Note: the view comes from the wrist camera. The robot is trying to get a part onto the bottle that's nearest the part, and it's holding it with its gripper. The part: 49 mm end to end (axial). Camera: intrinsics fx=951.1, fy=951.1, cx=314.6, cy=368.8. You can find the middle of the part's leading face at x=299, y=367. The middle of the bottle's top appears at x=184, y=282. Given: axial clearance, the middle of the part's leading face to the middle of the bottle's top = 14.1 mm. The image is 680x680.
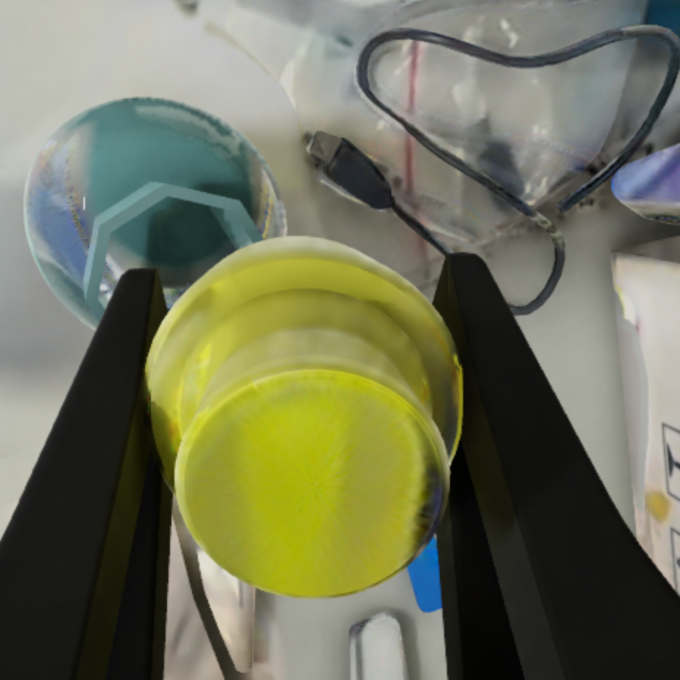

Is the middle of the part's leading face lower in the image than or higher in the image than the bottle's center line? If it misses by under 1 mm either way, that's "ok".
lower

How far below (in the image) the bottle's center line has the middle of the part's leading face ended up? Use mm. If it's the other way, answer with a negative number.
8.2

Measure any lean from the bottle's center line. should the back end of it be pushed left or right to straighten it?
right

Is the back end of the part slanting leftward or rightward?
It slants leftward.

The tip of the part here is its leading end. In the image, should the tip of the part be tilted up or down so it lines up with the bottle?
up

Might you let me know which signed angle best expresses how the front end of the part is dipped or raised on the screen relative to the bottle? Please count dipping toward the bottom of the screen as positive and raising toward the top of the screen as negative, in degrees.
+2.6°
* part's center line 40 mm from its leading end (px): x=309, y=456
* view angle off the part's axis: 9.0°
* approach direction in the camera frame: [-0.24, -0.20, 0.95]
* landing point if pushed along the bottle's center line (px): x=273, y=345
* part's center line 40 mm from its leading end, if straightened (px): x=426, y=476
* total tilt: 12.4°
